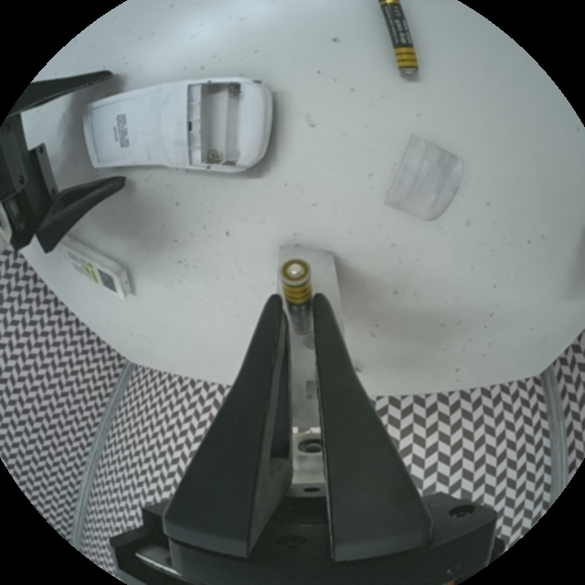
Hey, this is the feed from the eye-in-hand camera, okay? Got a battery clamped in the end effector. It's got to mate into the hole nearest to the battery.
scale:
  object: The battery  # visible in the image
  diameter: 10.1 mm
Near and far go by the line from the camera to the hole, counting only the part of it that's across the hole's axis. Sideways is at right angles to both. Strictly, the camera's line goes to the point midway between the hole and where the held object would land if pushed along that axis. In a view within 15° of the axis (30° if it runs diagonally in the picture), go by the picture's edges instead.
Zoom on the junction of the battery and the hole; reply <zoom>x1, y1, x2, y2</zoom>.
<zoom>220, 250, 350, 380</zoom>
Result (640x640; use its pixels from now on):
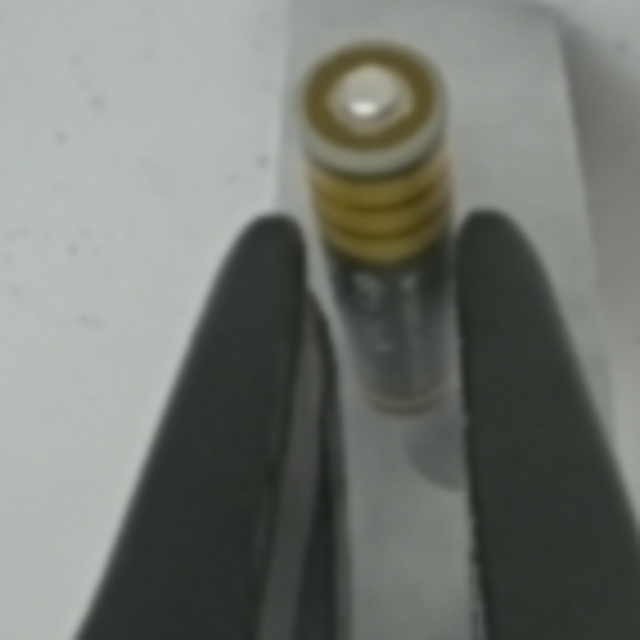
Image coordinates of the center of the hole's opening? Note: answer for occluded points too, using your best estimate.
(460, 438)
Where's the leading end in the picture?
(405, 373)
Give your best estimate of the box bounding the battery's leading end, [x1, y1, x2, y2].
[352, 325, 458, 422]
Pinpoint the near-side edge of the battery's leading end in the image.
(388, 420)
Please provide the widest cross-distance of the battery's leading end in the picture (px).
106
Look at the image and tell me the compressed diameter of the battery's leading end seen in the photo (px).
96
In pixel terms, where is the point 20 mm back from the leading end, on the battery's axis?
(392, 271)
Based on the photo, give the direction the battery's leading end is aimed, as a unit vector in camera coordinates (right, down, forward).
[0.09, 0.53, 0.84]
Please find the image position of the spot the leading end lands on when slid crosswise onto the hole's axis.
(479, 396)
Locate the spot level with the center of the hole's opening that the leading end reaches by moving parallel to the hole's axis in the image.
(390, 416)
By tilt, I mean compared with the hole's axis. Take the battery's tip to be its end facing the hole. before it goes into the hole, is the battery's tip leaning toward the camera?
no
